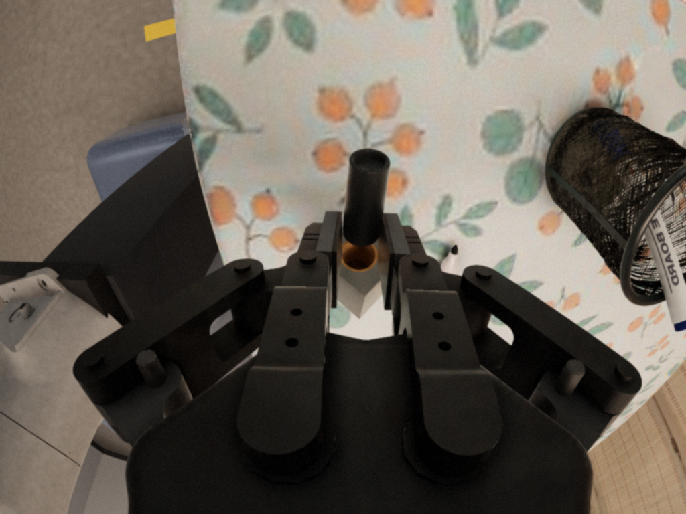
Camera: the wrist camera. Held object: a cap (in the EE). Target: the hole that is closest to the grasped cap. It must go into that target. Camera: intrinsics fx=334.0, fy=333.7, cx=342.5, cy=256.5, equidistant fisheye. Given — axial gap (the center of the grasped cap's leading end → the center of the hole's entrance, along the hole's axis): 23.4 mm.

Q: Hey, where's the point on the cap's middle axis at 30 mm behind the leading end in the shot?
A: [367, 176]

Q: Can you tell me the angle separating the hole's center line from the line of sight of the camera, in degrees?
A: 28°

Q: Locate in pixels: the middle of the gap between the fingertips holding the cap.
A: [360, 241]

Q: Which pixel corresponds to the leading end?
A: [361, 232]

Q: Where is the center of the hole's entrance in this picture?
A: [358, 254]

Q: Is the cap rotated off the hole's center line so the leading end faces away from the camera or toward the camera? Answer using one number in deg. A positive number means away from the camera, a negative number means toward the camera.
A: -10

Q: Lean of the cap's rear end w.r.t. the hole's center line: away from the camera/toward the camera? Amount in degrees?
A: away, 10°

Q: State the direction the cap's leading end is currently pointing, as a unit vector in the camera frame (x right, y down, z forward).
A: [-0.04, 0.60, 0.80]

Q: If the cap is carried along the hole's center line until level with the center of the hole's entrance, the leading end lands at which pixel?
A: [357, 257]

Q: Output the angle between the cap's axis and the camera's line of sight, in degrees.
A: 42°

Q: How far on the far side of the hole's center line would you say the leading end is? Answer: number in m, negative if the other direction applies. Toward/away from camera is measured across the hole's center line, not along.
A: -0.0020

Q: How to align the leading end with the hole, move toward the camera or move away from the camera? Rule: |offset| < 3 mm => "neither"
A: neither
